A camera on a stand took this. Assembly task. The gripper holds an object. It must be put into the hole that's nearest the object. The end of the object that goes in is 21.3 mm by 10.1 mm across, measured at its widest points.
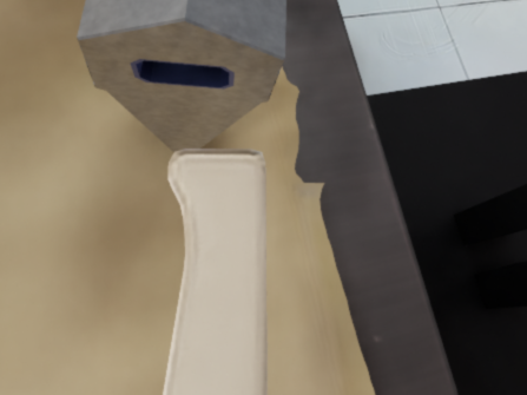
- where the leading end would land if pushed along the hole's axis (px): (227, 57)
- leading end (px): (220, 152)
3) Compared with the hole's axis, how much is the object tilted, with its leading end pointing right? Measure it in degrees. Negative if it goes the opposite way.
-1
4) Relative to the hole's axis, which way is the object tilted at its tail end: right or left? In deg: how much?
1° right
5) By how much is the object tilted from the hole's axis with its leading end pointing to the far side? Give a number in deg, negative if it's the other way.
1
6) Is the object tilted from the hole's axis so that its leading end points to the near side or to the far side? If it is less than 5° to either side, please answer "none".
none
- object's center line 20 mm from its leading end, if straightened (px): (212, 247)
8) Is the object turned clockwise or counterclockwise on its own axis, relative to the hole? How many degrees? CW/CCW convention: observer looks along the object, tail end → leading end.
5° counterclockwise
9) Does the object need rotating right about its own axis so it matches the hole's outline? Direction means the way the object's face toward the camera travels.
yes
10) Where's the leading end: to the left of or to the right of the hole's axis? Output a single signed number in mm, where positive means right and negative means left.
10
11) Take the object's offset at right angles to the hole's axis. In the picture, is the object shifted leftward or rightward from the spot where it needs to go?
It's shifted rightward.
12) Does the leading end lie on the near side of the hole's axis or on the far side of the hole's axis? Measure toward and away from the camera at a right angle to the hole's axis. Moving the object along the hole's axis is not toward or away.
near side
